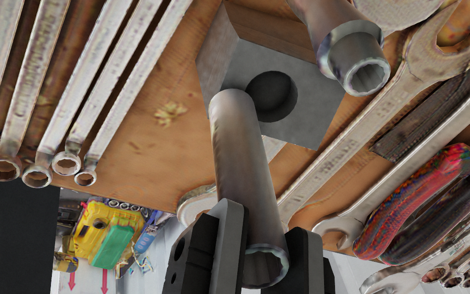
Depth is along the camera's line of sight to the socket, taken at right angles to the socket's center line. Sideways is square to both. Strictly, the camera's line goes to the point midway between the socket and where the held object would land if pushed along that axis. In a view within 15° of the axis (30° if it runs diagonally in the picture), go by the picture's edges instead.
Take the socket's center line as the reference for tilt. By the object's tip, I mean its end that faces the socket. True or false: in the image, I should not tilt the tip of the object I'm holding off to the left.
False
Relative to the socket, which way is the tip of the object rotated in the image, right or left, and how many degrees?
Right, 5 degrees
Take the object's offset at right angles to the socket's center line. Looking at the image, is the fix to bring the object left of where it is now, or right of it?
The fix is to bring it right.
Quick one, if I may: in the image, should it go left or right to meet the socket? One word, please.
right
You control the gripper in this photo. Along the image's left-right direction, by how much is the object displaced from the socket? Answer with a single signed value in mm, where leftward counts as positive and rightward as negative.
+17.3 mm
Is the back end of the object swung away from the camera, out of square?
Yes
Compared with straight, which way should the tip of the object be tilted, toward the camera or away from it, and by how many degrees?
Away from the camera, 6°
